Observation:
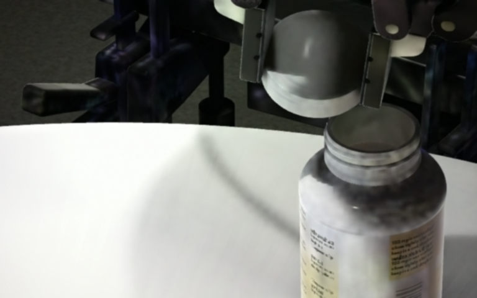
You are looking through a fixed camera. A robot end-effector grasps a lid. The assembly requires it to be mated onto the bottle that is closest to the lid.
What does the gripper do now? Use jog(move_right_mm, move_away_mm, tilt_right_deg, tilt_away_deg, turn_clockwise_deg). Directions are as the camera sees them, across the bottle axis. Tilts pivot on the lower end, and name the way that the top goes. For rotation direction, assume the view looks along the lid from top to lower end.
jog(20.9, 6.8, -4, 23, 0)
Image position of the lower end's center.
(316, 71)
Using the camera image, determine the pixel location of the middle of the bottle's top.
(373, 127)
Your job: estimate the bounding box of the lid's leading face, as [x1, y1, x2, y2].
[260, 27, 371, 117]
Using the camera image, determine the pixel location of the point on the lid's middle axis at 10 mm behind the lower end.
(317, 55)
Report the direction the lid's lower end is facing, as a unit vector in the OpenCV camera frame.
[-0.02, 0.53, 0.85]
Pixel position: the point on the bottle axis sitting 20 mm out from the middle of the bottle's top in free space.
(373, 81)
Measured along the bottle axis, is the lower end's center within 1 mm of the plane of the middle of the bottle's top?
No
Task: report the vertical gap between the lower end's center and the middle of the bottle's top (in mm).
28.5
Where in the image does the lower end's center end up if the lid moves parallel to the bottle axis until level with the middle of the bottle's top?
(316, 137)
